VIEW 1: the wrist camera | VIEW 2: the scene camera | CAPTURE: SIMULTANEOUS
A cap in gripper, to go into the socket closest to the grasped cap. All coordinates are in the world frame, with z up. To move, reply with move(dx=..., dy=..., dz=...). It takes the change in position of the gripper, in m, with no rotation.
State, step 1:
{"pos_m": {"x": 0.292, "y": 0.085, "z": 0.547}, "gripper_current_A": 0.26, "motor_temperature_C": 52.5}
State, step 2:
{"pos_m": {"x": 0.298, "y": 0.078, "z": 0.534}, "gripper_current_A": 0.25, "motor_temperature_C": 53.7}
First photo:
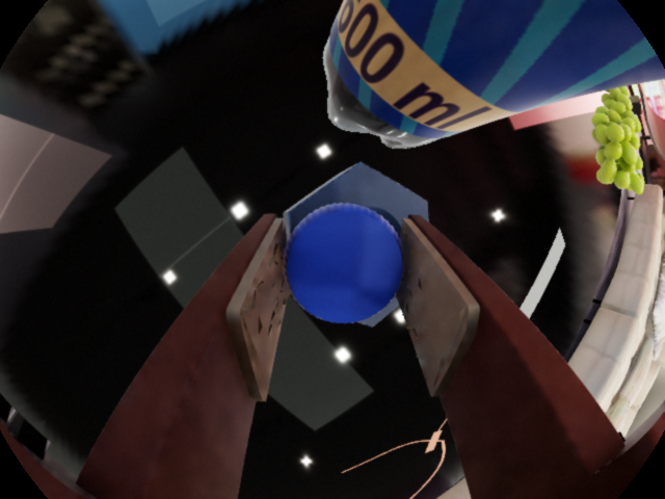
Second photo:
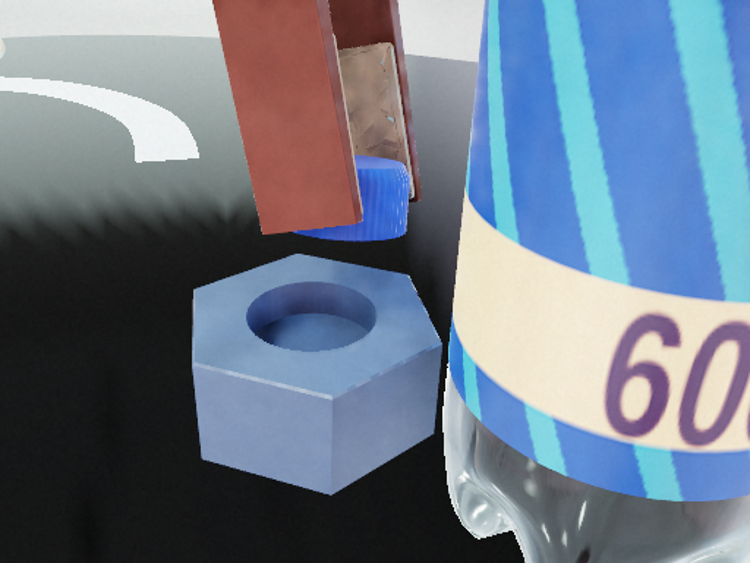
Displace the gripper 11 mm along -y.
move(dx=0.000, dy=-0.011, dz=0.000)
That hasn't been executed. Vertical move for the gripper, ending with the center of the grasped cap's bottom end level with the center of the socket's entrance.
move(dx=0.000, dy=0.000, dz=-0.017)
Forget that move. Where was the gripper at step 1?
{"x": 0.292, "y": 0.085, "z": 0.547}
